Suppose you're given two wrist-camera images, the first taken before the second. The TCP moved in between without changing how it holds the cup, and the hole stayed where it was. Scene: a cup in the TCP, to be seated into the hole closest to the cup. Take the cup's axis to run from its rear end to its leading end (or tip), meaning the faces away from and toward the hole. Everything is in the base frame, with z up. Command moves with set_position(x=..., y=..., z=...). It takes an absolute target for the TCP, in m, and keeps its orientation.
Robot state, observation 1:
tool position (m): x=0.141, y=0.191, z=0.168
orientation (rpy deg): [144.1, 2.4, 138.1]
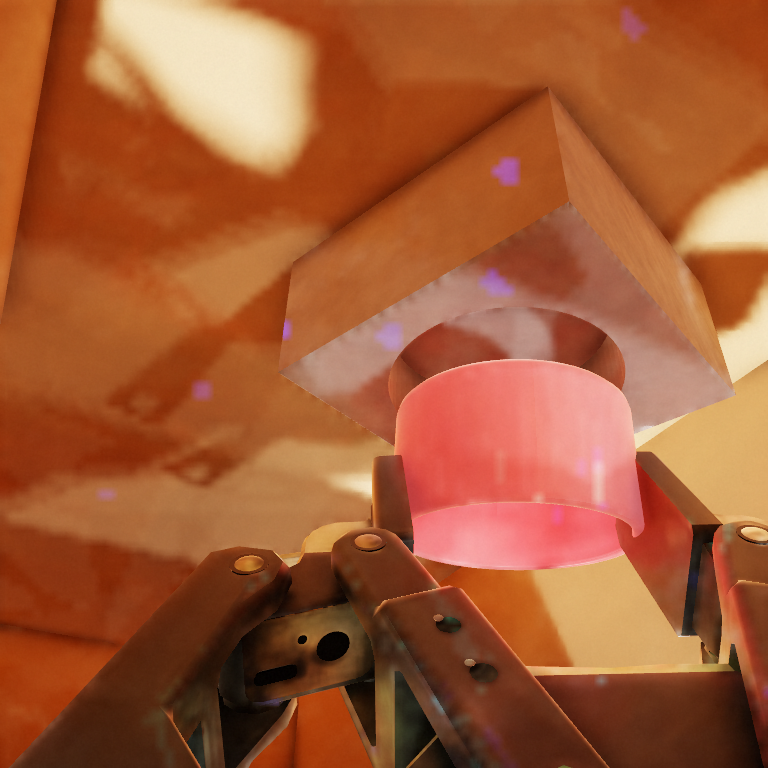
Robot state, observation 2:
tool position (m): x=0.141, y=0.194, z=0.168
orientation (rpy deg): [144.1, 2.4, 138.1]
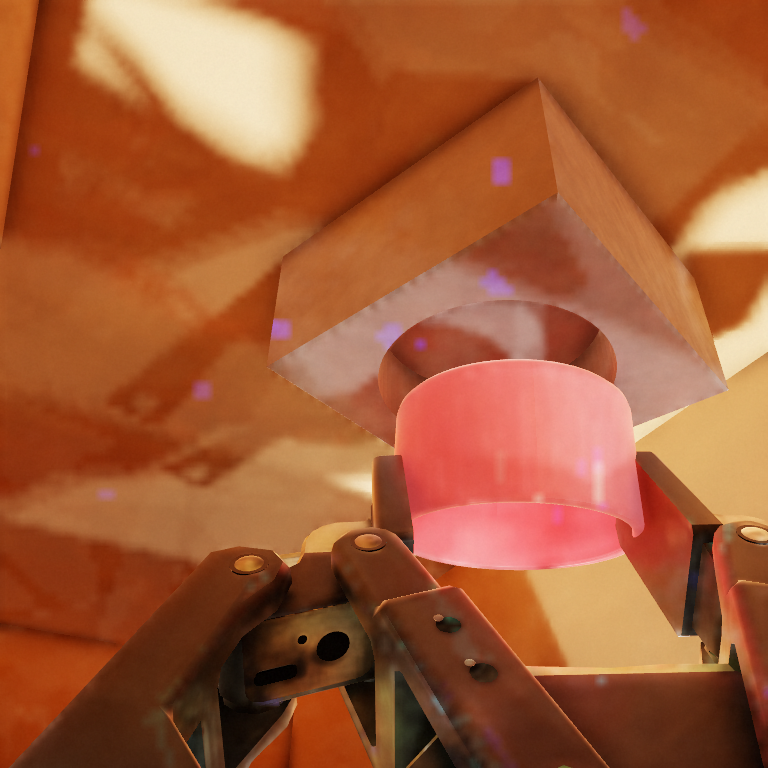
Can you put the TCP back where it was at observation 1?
set_position(x=0.141, y=0.191, z=0.168)
